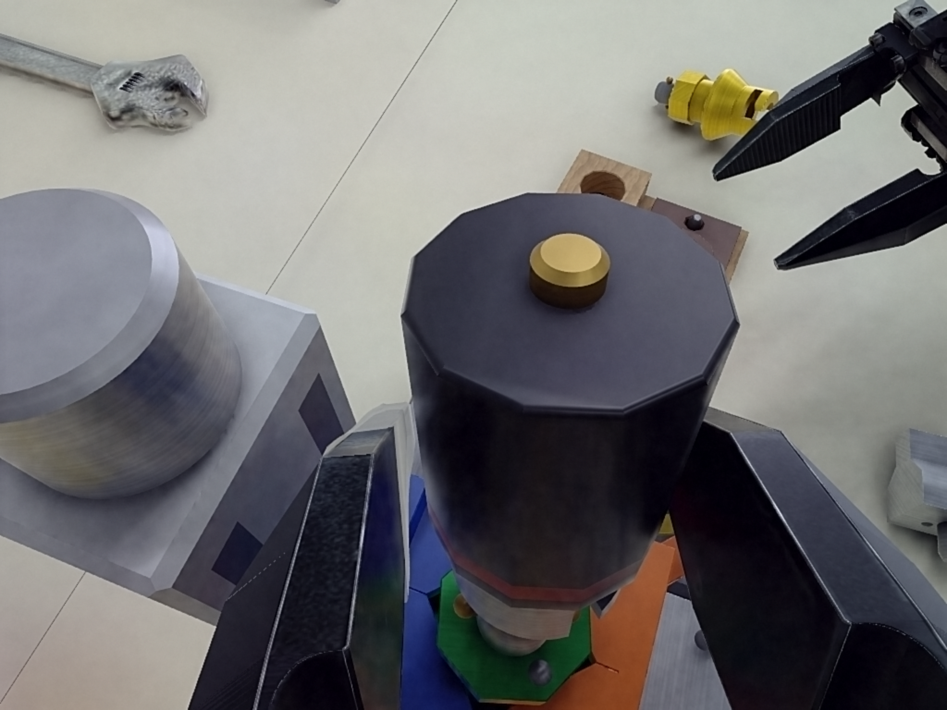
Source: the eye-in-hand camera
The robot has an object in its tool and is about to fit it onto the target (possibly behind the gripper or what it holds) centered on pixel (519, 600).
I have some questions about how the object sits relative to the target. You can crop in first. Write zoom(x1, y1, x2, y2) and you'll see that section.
zoom(390, 350, 680, 640)
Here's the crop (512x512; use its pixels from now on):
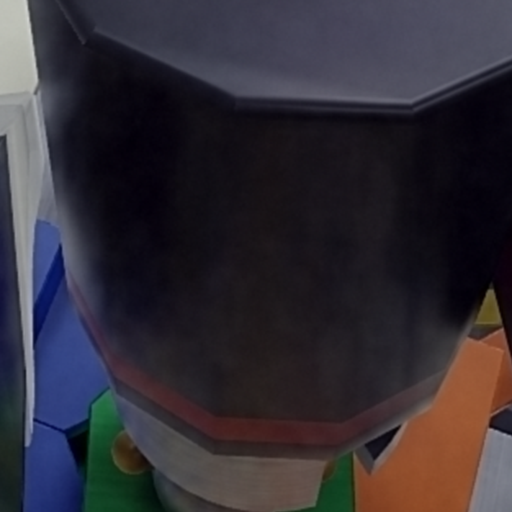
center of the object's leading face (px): [260, 355]
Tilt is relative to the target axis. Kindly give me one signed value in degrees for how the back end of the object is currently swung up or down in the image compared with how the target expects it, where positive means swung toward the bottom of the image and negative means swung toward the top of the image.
-12°
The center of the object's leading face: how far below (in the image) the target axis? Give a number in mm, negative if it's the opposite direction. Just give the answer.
-6.9
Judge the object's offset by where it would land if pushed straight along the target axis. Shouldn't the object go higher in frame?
No
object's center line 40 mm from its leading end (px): [287, 107]
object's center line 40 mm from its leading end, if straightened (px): [311, 216]
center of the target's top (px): [229, 441]
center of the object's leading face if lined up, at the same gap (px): [233, 429]
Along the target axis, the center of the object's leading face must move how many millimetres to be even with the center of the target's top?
Hard to tell when looking along the axis: probably 0 to 13 mm. A look from the side would settle it.
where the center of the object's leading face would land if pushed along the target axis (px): [254, 371]
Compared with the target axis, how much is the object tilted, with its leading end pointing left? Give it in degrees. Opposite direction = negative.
-1
